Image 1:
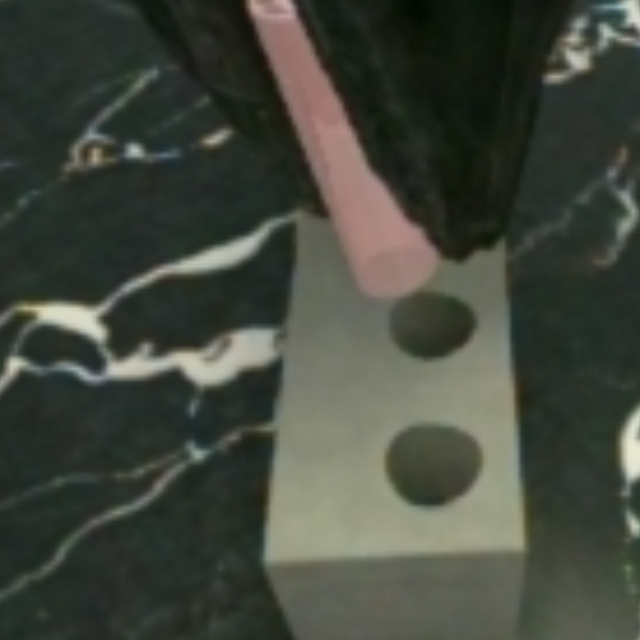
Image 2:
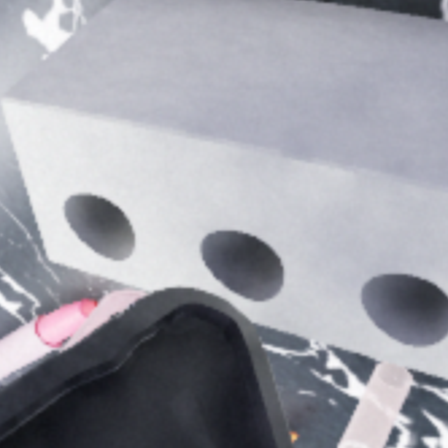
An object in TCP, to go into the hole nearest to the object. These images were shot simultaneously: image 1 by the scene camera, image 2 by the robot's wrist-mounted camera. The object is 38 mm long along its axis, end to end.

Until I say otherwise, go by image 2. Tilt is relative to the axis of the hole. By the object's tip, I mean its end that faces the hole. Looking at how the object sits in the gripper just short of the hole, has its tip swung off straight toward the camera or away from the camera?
Its tip has swung 13.7° away from the camera.
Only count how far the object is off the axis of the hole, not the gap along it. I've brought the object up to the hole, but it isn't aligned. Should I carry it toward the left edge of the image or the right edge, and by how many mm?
The right edge, 8 mm
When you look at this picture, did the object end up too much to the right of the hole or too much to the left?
left
